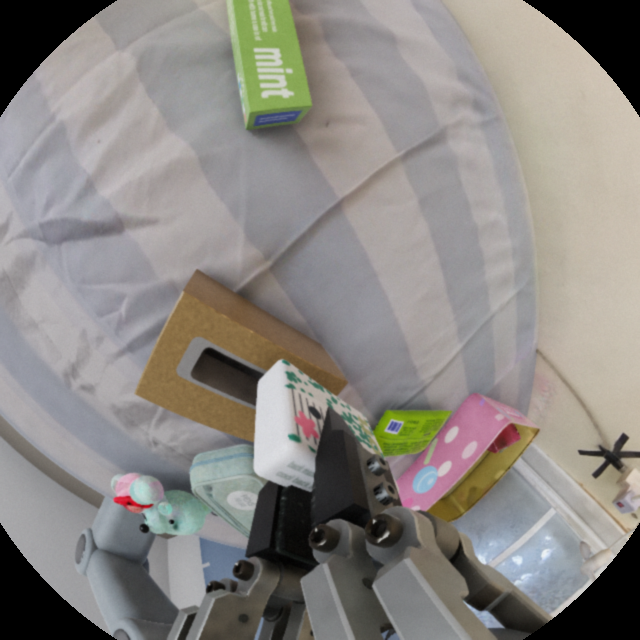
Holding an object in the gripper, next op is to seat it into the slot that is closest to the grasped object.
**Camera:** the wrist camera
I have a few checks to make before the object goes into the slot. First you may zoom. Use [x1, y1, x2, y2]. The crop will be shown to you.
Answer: [90, 260, 420, 590]
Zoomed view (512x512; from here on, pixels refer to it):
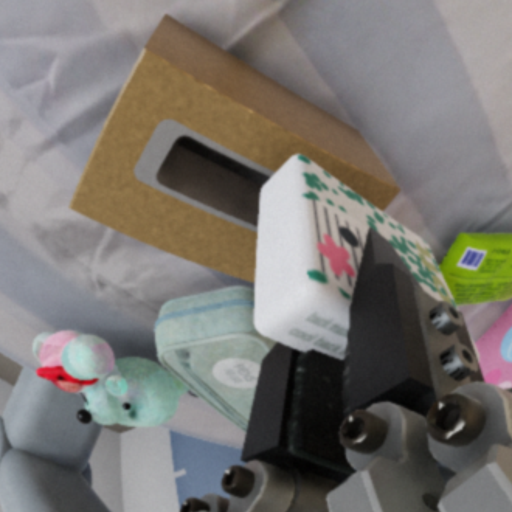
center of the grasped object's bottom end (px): (349, 218)
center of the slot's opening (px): (245, 194)
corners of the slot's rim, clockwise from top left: (180, 132), (331, 204), (299, 242), (152, 180)
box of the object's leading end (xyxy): [258, 148, 427, 271]
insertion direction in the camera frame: [-0.32, -0.37, 0.87]
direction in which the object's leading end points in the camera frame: [-0.16, -0.35, 0.92]
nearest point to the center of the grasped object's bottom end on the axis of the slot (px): (252, 237)
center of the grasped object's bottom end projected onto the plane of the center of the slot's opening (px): (330, 180)
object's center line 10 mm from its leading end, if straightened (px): (360, 239)
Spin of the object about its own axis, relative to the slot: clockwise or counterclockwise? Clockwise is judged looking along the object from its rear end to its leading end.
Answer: clockwise
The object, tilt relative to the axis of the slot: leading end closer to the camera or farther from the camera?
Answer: farther
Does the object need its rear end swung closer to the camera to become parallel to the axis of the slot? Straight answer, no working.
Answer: no
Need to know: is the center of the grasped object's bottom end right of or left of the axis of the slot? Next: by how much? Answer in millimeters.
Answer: 29 mm right
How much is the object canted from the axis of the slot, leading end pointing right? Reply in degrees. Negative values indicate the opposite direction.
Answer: 9
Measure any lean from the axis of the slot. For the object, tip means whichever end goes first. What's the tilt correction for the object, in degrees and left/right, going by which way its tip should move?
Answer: 9° left
